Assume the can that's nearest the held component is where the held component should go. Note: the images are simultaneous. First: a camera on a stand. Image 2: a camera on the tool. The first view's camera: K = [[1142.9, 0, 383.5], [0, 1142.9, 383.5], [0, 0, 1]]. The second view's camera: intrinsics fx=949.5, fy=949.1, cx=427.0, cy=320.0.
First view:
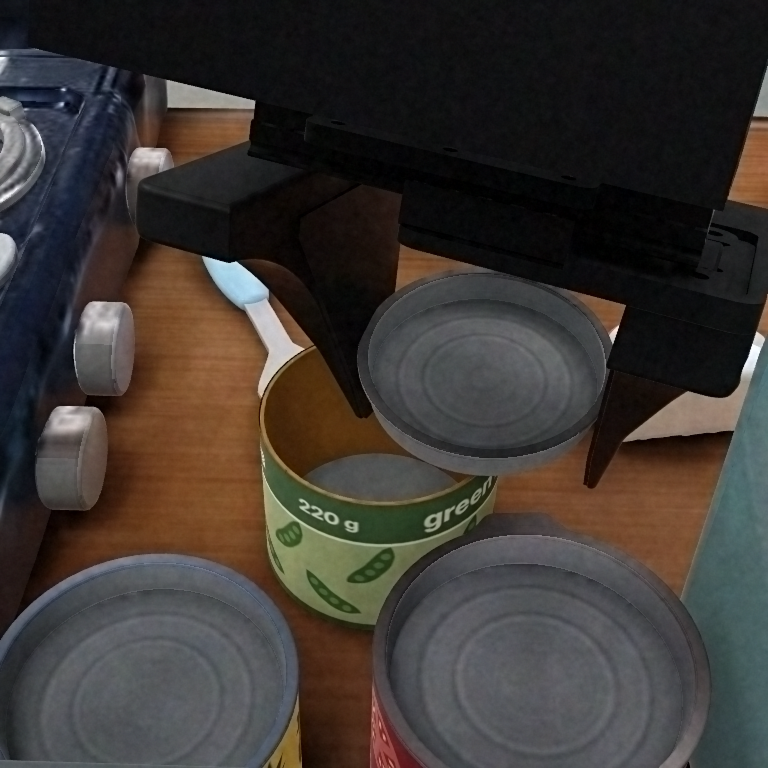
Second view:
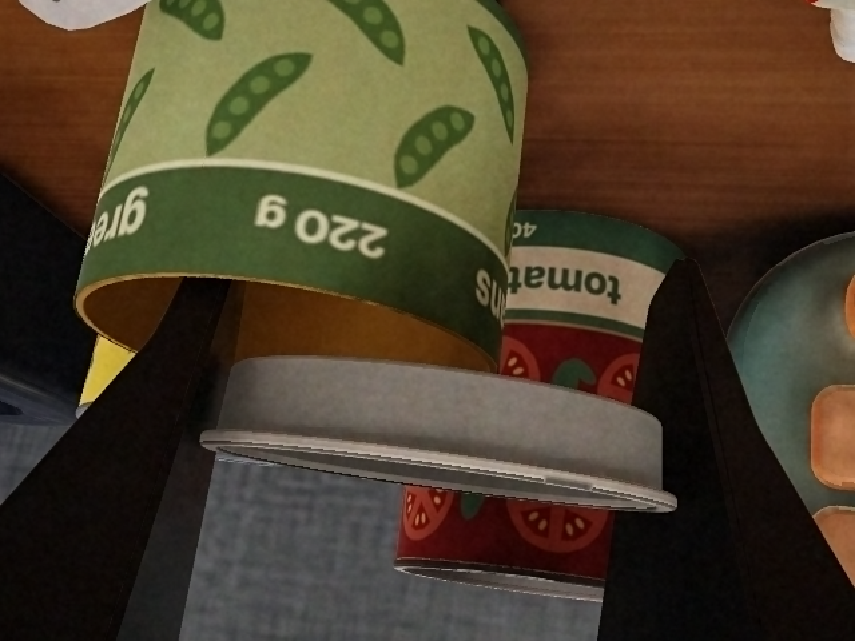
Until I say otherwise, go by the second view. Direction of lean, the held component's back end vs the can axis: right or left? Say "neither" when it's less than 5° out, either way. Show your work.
Leading end at (444, 400)
10 mm back along its center line: (435, 473)
If it were straight, that would be at (435, 472)
The difference has a component of 0.4 px right
At about 7.35 px/mm, that's 0.4 / 7.35 = 0.1 mm
Its back end leans asin(0.1 / 10) = 1° that way, so its leading end points left
Answer: neither

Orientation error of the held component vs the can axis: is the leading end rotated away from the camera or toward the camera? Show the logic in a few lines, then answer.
If it were straight, the held component would be seen about 77° from end-on
It's seen about 83° from end-on
Its back end leans 83 - 77 = 6° away from the camera, so its leading end points toward the camera
Answer: Toward

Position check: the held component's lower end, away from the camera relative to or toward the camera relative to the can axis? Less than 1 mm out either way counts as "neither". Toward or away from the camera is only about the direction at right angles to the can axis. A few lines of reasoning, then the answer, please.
The second view: leading end at (444, 400), can at (289, 350)
The first view: leading end at (483, 384), can at (382, 411)
Let g be the gap along the axis, d the offset away from the second view's camera, and s the offset to the right in the second view
s ≈ 23.1 mm
In the second view it looks 3.1 mm out along the axis: 0.97 g + 0.25 d - 0.02 s = 3.1
In the first view it looks 7.6 mm out along the axis: 0.71 g - 0.67 d - 0.21 s = 7.6
Solving: g = 6.6 mm, d = -11.5 mm
Answer: Toward
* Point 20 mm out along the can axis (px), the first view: (383, 353)
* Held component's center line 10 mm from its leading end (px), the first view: (485, 357)
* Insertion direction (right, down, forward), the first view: [-0.02, 0.73, 0.69]
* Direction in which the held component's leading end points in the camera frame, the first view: [0.01, 0.66, 0.75]
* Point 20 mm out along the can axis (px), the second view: (265, 482)
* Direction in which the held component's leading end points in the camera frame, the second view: [0.13, -0.97, 0.21]
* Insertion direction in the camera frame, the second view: [0.13, -0.94, 0.30]
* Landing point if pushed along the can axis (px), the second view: (450, 354)
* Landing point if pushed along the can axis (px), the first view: (481, 402)

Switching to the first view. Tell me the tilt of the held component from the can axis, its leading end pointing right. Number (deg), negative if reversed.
1
